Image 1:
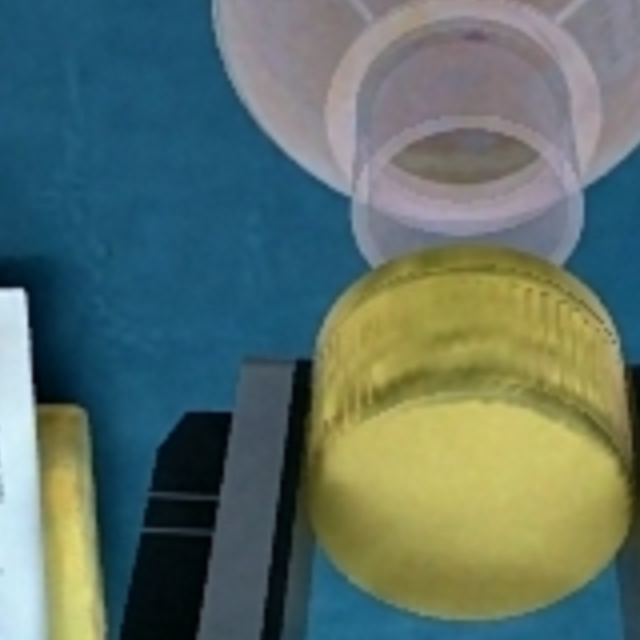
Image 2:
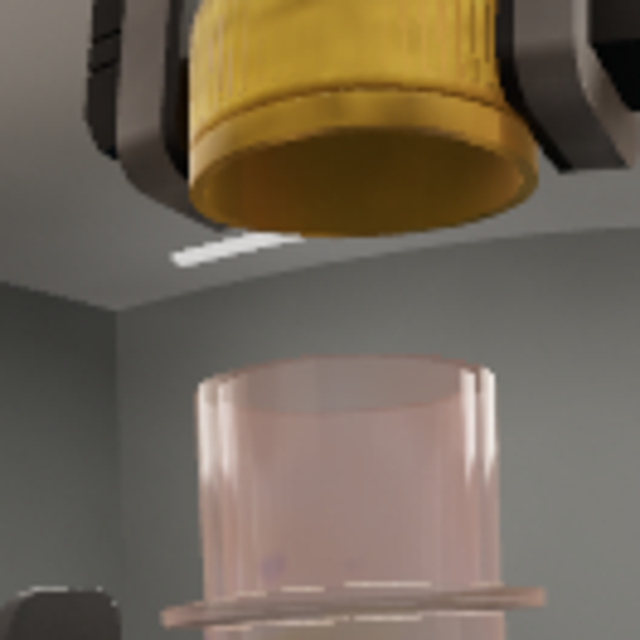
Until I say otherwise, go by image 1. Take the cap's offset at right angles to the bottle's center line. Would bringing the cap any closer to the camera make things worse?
No
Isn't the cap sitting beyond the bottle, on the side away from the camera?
Yes
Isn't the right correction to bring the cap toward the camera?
Yes
